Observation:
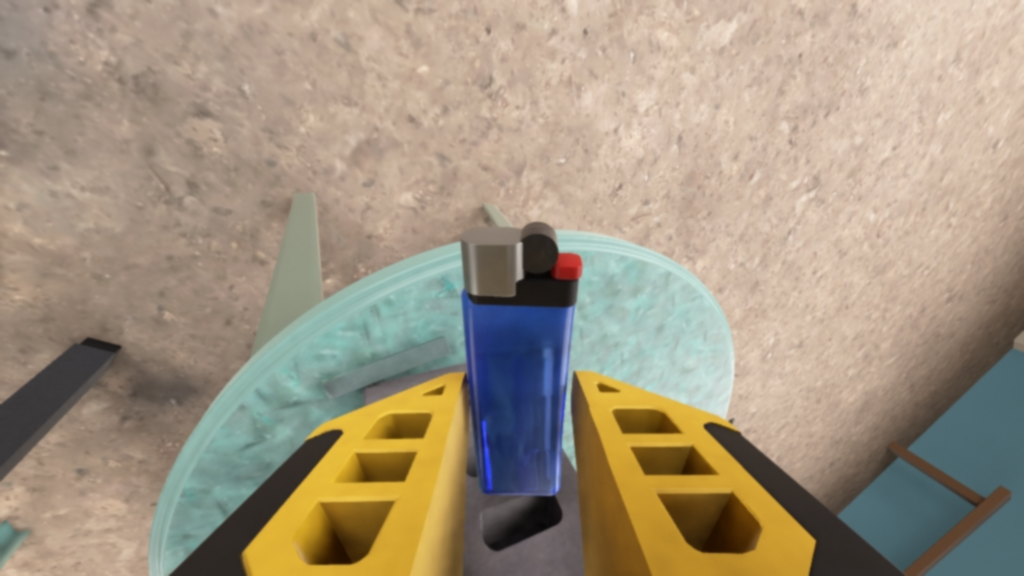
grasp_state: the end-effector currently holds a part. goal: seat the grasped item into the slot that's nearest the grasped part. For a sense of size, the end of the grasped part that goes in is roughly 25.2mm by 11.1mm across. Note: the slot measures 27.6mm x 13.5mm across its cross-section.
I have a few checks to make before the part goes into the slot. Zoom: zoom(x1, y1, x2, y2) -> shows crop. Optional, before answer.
zoom(260, 136, 700, 576)
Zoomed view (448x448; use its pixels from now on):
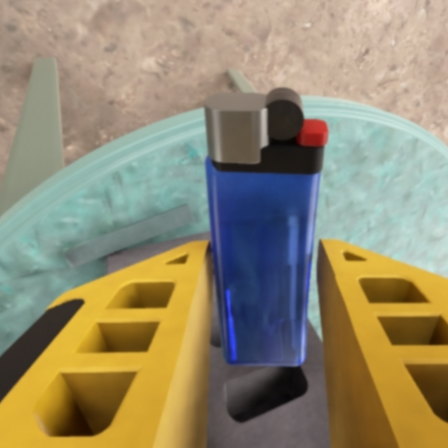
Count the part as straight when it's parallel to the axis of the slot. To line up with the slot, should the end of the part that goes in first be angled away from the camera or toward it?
toward
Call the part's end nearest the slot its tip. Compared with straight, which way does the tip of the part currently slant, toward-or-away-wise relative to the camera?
Away from the camera
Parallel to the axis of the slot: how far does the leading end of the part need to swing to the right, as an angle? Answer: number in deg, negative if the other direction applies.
0
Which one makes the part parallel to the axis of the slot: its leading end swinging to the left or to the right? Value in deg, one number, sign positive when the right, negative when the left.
0
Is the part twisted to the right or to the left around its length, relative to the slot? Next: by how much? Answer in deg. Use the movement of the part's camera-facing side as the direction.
25 degrees left
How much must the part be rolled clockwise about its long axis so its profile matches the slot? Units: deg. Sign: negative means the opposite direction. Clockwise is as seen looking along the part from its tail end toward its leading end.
-25
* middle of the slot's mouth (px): (266, 388)
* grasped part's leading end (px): (263, 349)
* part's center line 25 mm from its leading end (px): (264, 292)
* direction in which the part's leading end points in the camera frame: [0.00, 0.88, 0.47]
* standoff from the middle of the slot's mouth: 0.0188 m
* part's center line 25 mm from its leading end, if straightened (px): (265, 290)
